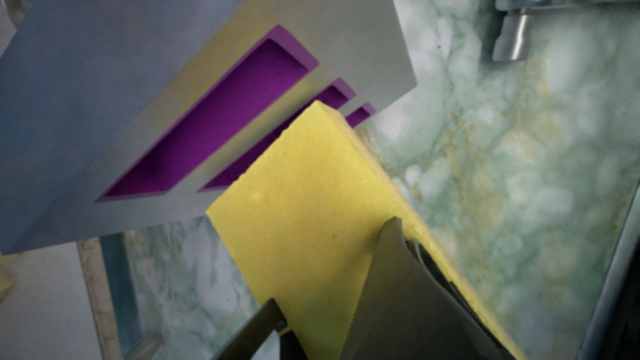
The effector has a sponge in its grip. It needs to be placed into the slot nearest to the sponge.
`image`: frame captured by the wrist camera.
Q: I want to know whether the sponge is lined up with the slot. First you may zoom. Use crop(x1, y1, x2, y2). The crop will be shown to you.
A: crop(100, 20, 440, 360)
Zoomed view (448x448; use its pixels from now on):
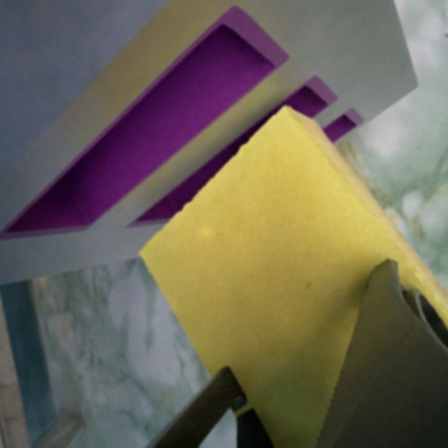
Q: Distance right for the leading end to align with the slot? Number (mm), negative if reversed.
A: 5.6
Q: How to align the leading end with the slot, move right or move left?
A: Right
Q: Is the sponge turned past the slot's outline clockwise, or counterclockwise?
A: counterclockwise
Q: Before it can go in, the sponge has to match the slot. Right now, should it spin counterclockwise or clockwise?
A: clockwise
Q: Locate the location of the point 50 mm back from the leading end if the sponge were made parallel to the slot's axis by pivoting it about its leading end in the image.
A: (300, 328)
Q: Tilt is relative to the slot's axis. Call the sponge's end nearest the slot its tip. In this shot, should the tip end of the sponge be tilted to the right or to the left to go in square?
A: It should be tilted to the right.
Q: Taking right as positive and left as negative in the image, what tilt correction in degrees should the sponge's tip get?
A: 5°
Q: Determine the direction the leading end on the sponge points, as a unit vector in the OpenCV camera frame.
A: [-0.56, -0.80, 0.22]
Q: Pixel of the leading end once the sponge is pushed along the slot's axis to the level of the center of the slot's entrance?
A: (214, 171)
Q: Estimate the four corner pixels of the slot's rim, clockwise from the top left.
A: (133, 221), (304, 84), (330, 103), (178, 217)
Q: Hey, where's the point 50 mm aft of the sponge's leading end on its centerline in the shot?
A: (312, 322)
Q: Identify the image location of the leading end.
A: (222, 185)
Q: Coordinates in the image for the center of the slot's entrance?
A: (230, 163)
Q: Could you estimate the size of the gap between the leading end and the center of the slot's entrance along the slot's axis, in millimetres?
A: 5.5 mm
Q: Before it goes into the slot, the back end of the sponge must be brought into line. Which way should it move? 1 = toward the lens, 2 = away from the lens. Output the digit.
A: 2
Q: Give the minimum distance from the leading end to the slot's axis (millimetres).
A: 5.6 mm
